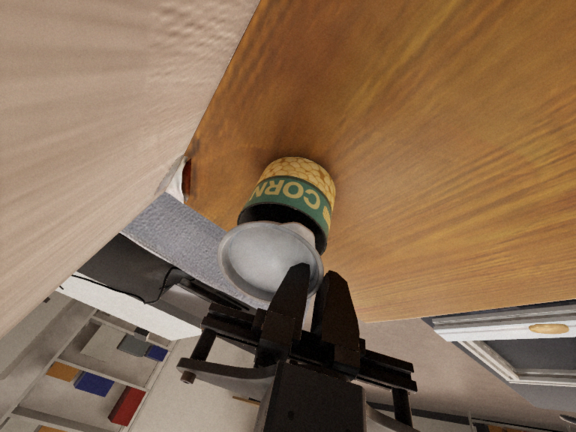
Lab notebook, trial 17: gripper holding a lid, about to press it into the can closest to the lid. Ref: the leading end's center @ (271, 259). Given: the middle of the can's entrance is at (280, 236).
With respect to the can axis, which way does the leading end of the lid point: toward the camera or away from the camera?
Away

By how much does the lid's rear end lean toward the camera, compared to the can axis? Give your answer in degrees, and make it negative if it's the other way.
15

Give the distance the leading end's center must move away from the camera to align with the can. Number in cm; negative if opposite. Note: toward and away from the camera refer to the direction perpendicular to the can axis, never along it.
0.02

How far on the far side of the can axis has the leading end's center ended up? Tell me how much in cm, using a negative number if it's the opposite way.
-0.02
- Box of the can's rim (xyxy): [239, 203, 324, 262]
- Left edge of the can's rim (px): (238, 221)
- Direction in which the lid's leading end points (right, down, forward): [0.19, -0.50, 0.84]
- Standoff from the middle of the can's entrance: 1.96 cm
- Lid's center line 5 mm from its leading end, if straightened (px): (269, 266)
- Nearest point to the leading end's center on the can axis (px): (272, 259)
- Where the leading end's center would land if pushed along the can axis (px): (280, 236)
